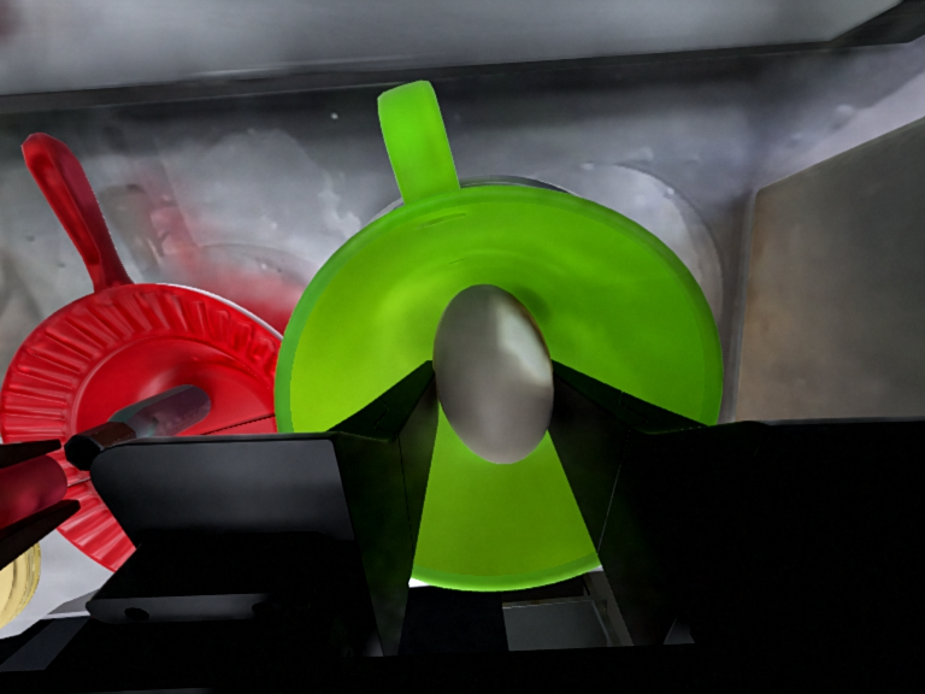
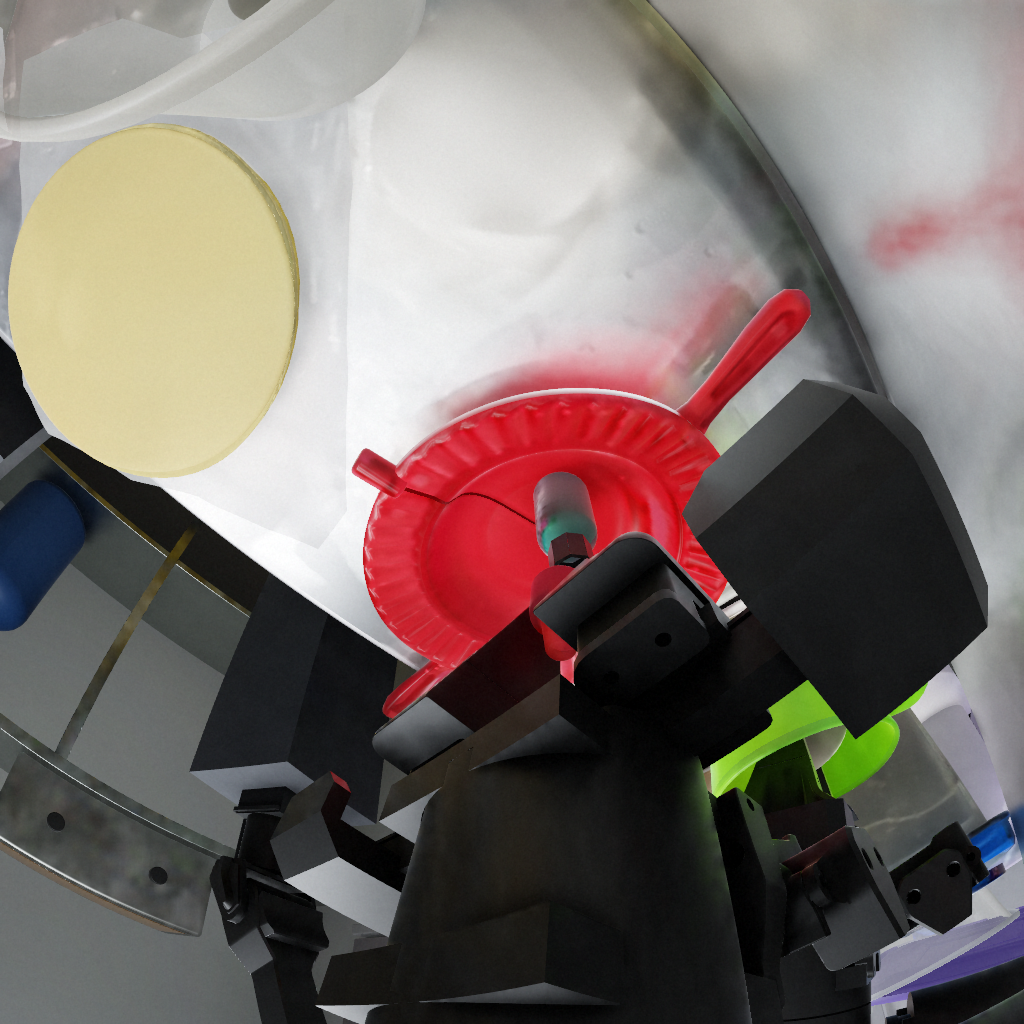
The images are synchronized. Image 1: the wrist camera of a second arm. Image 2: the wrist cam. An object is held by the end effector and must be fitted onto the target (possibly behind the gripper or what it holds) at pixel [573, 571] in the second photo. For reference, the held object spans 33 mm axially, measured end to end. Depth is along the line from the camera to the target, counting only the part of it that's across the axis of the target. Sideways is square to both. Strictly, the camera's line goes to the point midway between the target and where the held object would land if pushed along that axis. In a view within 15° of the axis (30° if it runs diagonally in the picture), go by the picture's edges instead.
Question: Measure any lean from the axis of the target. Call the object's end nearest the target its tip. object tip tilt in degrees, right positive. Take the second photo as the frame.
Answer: 3
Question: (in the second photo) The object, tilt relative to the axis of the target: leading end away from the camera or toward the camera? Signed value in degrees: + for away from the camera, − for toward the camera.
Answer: 11
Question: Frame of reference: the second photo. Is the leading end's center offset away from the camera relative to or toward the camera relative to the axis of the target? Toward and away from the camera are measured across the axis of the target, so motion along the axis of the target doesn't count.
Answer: Toward
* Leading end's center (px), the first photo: [48, 477]
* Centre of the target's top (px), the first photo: [85, 453]
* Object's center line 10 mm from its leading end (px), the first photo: [6, 493]
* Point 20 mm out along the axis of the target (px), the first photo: [17, 484]
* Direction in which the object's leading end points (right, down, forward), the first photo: [0.18, -0.15, 0.97]
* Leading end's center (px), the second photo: [561, 589]
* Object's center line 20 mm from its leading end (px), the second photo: [563, 623]
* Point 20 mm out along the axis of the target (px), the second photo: [581, 610]
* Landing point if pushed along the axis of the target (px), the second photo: [558, 571]
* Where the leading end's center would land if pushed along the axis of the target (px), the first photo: [78, 463]
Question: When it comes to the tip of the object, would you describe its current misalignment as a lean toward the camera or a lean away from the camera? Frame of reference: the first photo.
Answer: Toward
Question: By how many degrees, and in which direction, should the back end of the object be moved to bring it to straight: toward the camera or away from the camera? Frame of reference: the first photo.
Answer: 10°, toward the camera
